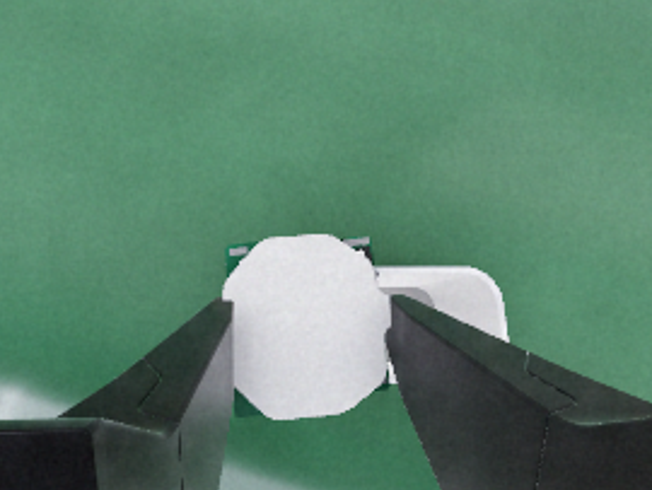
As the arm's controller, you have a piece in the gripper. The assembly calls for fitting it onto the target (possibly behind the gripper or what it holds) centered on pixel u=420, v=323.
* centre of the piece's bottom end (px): (305, 320)
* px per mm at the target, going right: 4.1
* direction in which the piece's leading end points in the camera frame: [-0.04, 0.25, 0.97]

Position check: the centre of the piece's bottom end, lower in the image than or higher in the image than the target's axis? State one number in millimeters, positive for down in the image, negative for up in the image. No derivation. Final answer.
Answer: -1
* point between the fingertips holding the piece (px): (300, 319)
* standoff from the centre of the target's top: 4 mm
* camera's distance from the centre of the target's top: 12.7 cm
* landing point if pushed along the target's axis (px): (303, 320)
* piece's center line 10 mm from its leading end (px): (311, 321)
